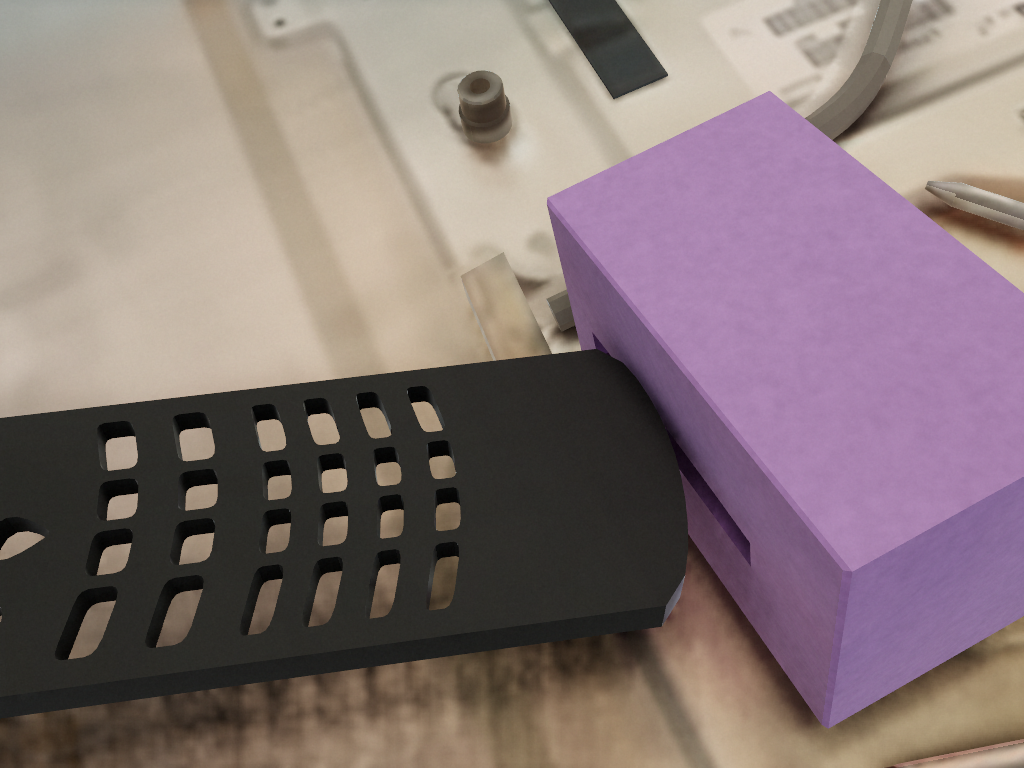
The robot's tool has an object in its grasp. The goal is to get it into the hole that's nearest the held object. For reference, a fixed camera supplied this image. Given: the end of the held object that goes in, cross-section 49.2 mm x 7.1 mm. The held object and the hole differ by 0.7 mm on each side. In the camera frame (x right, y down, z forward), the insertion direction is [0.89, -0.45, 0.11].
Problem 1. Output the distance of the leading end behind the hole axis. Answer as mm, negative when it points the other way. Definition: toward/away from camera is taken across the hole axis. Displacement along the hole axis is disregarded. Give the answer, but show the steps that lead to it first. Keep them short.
Leading end at [672, 467], hole at [664, 438]
Gap along the axis ≈ 3.4 mm
Pushed straight in, it lands at [691, 457]
Its miss has a component of 14.2 px toward the viewer
Scale that way ≈ 1.45 px/mm
Offset = 14.2 / 1.45 = 9.8 mm
So: -9.8
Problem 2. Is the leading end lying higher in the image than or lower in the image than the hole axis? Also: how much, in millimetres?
lower, 4.7 mm
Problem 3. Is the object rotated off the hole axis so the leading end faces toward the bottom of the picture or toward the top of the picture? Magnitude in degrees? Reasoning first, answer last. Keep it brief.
Leading end at [672, 467]
50 mm back along its center line: [355, 507]
If it were straight, that would be at [387, 617]
The difference has a component of 112.0 px toward the top of the picture
At about 6.57 px/mm, that's 112.0 / 6.57 = 17.0 mm
Its back end leans asin(17.0 / 50) = 20° that way, so its leading end points toward the bottom of the picture
So: down, 20°
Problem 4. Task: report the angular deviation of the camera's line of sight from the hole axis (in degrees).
77°
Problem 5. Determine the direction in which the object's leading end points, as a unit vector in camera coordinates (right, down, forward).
[0.99, -0.12, 0.08]
